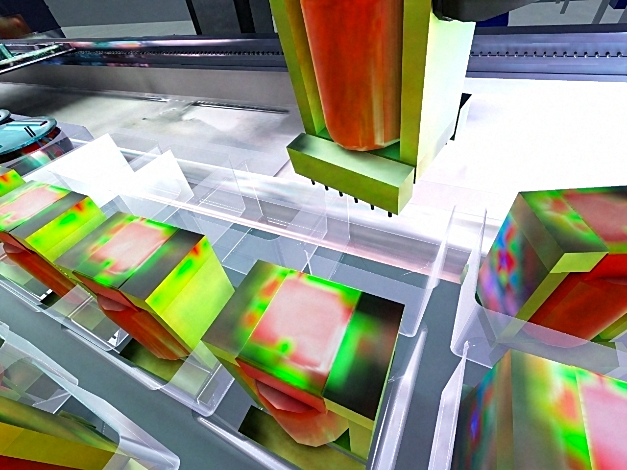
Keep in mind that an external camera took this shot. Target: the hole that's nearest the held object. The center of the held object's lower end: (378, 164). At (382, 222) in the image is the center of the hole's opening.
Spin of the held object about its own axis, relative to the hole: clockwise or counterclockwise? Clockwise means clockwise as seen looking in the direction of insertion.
Clockwise

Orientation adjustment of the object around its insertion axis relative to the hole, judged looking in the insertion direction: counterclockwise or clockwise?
counterclockwise

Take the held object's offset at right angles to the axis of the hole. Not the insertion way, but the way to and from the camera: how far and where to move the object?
4.7 mm closer to the camera

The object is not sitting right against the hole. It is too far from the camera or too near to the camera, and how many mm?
Too far from the camera, by 4.7 mm.
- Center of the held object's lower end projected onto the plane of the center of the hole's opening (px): (375, 212)

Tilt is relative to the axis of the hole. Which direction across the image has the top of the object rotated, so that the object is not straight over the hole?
Left

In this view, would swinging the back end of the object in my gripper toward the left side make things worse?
Yes
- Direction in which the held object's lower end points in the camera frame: [0.22, 0.58, 0.79]
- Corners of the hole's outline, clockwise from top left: (347, 176), (459, 197), (436, 292), (297, 248)
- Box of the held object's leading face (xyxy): [311, 124, 447, 218]
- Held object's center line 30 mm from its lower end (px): (373, 52)

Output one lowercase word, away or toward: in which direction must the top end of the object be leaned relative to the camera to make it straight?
away

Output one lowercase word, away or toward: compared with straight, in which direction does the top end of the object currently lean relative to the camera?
toward

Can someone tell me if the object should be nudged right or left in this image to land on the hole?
It should be nudged right.

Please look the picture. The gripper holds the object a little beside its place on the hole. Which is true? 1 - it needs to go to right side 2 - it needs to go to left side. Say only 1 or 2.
1
